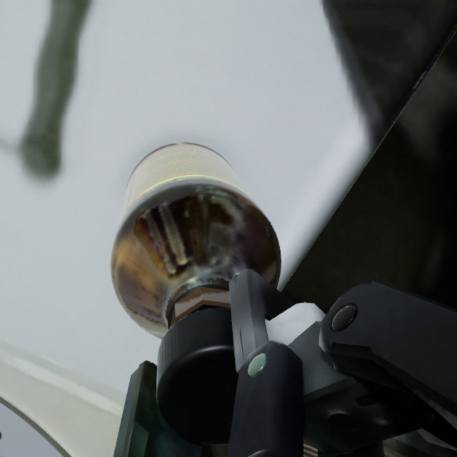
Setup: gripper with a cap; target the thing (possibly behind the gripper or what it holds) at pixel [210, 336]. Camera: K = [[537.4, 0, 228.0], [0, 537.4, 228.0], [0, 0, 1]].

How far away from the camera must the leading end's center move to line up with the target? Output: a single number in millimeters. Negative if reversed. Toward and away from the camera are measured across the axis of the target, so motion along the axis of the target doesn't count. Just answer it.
+7.6

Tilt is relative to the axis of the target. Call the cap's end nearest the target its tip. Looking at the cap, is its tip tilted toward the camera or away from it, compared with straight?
toward

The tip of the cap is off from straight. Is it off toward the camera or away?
toward

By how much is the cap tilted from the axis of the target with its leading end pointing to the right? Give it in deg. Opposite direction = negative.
+4

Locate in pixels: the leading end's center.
(217, 357)

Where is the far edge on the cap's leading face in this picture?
(227, 402)

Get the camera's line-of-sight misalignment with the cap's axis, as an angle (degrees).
39

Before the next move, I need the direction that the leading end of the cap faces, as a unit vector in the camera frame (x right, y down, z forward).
[-0.07, -0.42, 0.90]

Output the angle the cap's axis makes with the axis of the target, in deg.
8
